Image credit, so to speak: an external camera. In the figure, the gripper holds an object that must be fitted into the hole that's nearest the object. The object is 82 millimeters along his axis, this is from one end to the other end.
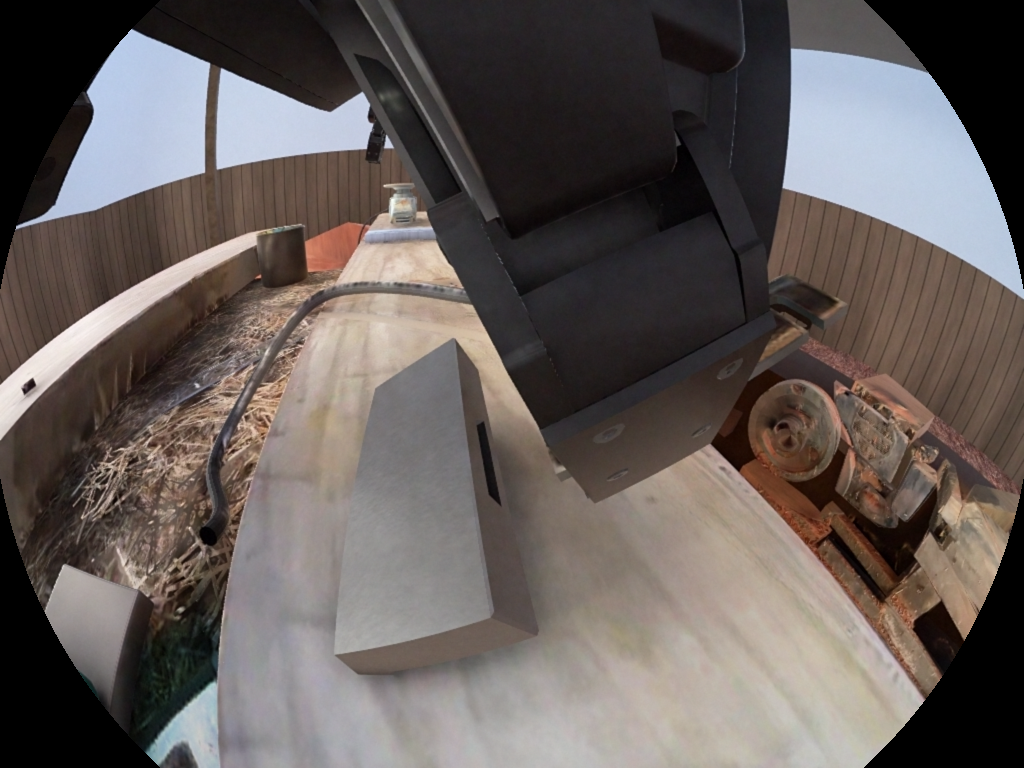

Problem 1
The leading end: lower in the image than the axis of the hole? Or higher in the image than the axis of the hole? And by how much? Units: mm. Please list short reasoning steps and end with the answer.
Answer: Leading end at (543, 435), hole at (486, 453)
Gap along the axis ≈ 13.1 mm
Pushed straight in, it lands at (492, 462)
Its miss has a component of 11.2 px down in the image
Scale that way ≈ 4.4 px/mm
Offset = 11.2 / 4.4 = 2.5 mm
So: 2.5 mm lower
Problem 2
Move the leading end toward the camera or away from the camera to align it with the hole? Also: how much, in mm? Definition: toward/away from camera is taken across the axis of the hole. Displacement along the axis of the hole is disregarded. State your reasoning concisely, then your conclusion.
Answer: Leading end at (543, 435), hole at (486, 453)
Gap along the axis ≈ 13.1 mm
Pushed straight in, it lands at (492, 462)
Its miss has a component of 1.4 px away from the camera
Scale that way ≈ 1.2 px/mm
Offset = 1.4 / 1.2 = 1.2 mm
So: 1.2 mm toward
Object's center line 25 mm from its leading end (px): (643, 384)
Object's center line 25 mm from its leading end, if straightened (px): (640, 379)
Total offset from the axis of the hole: 2.8 mm
